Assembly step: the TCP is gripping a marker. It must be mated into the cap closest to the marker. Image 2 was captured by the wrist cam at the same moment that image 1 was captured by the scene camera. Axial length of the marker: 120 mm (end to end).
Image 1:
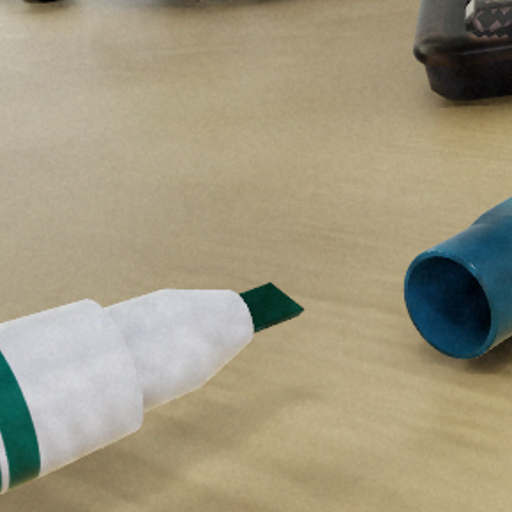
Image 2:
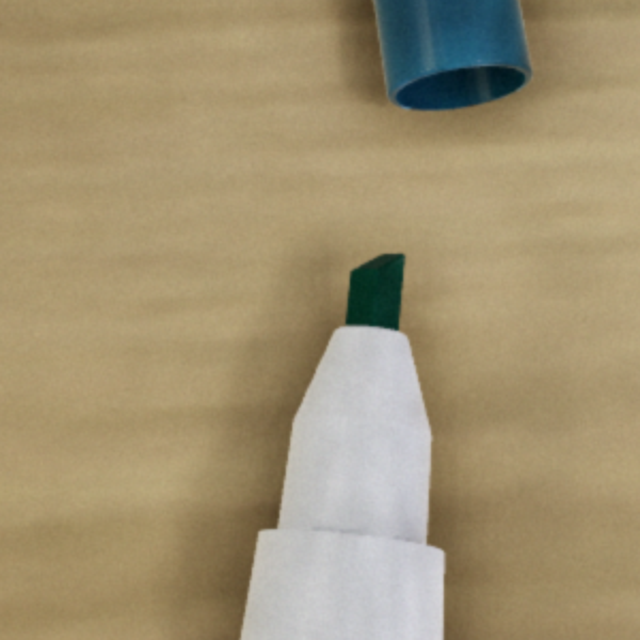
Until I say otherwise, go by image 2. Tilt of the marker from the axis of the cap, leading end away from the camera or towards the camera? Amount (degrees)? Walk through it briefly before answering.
If it were straight, the marker would be seen about 78° from end-on
It's seen about 77° from end-on
Its back end leans 78 - 77 = 1° towards the camera, so its leading end points away from the camera
Answer: Away, 1 degree

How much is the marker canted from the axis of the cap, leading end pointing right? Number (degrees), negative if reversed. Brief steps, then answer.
Leading end at [384, 249]
30 mm back along its center line: [350, 616]
If it were straight, that would be at [435, 614]
The difference has a component of 84.3 px left
At about 12.06 px/mm, that's 84.3 / 12.06 = 7.0 mm
Its back end leans asin(7.0 / 30) = 13° that way, so its leading end points right
Answer: 13

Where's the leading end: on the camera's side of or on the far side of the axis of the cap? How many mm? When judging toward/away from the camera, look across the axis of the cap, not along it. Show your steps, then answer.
Image 2: leading end at [384, 249], cap at [460, 88]
Image 1: leading end at [296, 302], cap at [448, 305]
Let g be the gap along the axis, d the offset away from image 2's camera, and s the offset to the right in image 2
s ≈ -9.4 mm
In image 2 it looks 13.1 mm out along the axis: 0.96 g + 0.29 d + 0.01 s = 13.1
In image 1 it looks -9.6 mm across the axis (down is positive): 0.92 d + 0.4 s = -9.6
Solving: g = 15.7 mm, d = -6.3 mm
Answer: Camera's side, 6.3 mm
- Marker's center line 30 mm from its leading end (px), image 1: [67, 390]
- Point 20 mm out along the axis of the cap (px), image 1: [341, 369]
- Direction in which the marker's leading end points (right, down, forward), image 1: [0.81, -0.33, 0.47]
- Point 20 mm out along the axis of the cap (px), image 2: [495, 295]
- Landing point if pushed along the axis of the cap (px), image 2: [361, 84]
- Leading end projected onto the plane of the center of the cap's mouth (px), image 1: [380, 258]

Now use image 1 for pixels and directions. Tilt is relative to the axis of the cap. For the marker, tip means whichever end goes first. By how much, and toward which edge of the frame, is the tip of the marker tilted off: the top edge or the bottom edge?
6° toward the bottom edge

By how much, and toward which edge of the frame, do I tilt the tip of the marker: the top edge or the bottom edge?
6° toward the top edge
